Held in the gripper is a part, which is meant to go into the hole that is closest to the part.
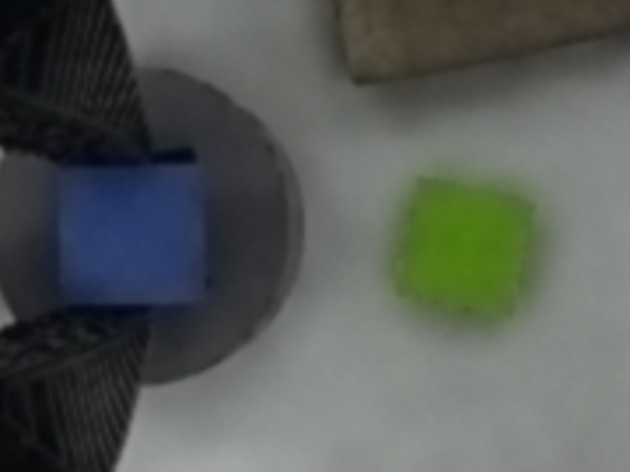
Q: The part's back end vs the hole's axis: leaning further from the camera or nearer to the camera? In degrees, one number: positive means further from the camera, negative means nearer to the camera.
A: 0

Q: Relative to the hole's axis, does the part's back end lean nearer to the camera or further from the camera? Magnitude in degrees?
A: 0 deg

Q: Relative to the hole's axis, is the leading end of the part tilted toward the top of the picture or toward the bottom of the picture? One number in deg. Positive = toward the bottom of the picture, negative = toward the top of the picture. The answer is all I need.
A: 0

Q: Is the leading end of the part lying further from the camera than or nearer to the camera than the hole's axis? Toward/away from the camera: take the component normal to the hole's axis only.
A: nearer

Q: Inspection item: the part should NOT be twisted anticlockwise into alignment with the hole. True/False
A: False

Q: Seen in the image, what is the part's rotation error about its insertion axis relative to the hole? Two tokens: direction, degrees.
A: clockwise 6
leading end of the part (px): (141, 235)
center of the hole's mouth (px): (132, 226)
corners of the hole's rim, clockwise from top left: (59, 165), (193, 146), (209, 289), (74, 305)
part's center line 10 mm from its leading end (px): (127, 235)
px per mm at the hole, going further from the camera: 5.0
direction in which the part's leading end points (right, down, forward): [-0.05, -0.06, 1.00]

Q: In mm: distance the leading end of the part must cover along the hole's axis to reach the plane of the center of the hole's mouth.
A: Unclear at this size: probably 3 to 26 mm. A closer look would settle it.
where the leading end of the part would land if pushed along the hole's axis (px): (150, 235)
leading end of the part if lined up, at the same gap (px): (123, 226)
